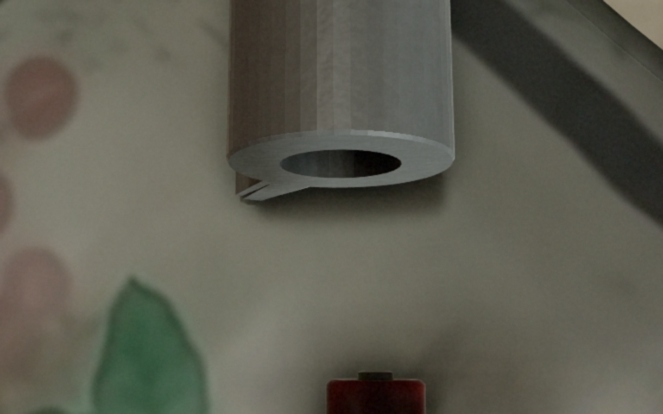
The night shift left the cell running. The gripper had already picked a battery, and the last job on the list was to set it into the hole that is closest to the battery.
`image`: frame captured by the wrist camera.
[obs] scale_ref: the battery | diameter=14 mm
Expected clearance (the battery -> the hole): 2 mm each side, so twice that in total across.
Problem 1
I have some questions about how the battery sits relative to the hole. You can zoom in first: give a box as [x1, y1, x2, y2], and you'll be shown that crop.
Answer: [220, 44, 590, 414]
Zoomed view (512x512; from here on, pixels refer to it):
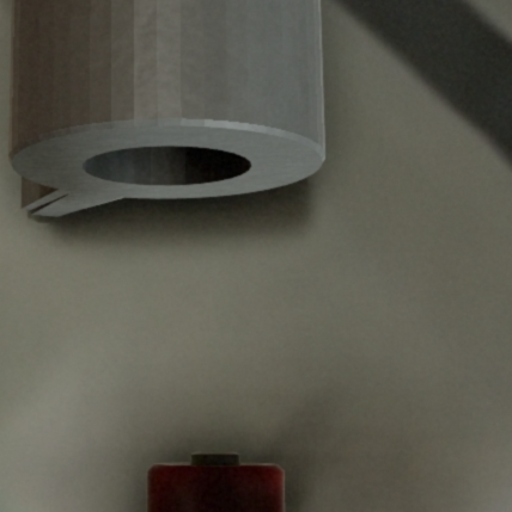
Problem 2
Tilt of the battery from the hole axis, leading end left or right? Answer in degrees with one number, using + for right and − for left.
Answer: 0
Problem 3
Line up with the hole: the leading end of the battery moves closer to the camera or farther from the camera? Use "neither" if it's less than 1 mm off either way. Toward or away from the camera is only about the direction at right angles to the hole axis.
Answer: Closer
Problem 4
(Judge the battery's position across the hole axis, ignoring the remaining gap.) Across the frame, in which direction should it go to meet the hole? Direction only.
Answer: left
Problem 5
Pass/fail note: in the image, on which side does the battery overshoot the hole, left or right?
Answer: Right
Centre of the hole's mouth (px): [166, 167]
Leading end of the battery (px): [215, 452]
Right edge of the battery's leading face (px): [280, 452]
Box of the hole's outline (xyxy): [82, 146, 251, 185]
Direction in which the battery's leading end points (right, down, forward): [0.00, -0.98, 0.18]
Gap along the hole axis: 29.9 mm
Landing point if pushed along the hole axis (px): [211, 170]
